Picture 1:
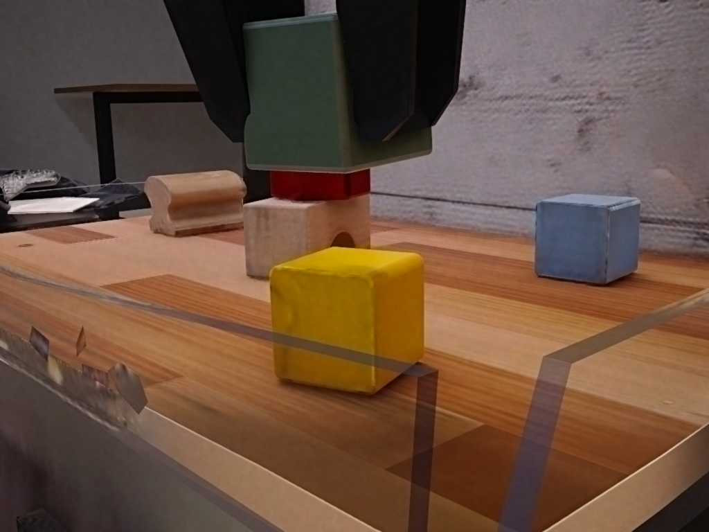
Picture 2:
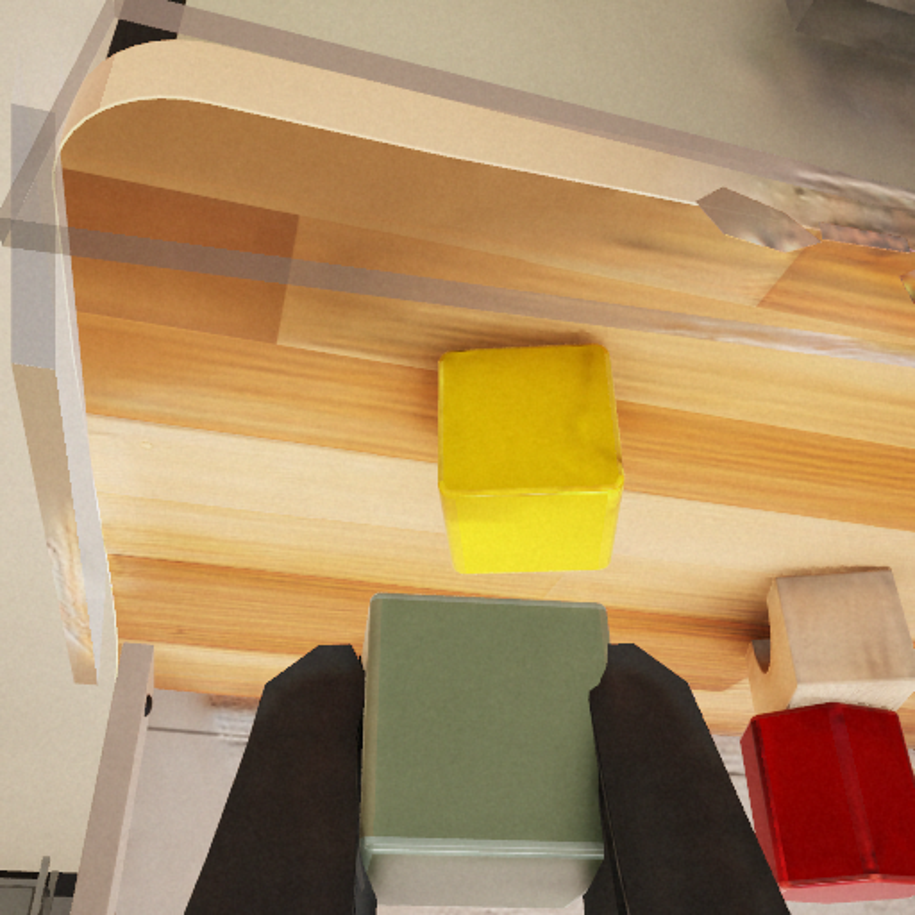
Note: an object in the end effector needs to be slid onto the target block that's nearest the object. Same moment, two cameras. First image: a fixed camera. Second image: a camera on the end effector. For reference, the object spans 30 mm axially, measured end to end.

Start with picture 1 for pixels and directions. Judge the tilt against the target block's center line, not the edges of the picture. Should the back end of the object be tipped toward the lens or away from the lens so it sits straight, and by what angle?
Away from the lens, 3°
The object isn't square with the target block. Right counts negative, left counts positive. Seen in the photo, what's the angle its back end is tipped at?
2°
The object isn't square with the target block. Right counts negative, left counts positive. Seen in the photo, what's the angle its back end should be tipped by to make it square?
-2°
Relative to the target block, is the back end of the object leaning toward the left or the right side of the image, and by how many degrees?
Toward the left side, 2 degrees
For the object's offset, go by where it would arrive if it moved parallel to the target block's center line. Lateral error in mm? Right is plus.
-1.3 mm
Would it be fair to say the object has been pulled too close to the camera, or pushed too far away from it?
pulled
